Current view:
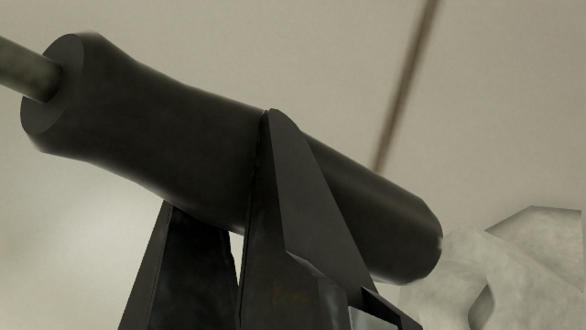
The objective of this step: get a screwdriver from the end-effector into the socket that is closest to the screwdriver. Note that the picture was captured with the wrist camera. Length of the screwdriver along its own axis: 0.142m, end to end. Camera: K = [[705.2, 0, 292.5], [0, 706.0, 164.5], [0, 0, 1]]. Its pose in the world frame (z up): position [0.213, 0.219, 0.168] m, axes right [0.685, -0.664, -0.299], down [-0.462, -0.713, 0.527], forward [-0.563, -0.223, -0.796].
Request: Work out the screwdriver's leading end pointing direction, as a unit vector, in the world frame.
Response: [-0.10, -0.81, -0.58]
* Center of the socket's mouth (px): (453, 301)
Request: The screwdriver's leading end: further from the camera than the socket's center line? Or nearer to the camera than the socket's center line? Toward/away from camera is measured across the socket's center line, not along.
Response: Nearer
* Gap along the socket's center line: 2.4 cm
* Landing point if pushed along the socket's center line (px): (477, 274)
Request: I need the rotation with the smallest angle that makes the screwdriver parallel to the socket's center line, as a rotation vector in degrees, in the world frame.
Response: [-3, -3, 5]
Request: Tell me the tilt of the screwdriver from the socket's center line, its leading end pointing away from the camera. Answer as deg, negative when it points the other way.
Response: 6
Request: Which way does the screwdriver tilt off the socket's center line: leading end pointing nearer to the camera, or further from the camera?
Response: Further
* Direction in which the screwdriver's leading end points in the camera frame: [0.65, 0.32, 0.69]
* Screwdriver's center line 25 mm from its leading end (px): (332, 211)
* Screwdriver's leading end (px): (409, 246)
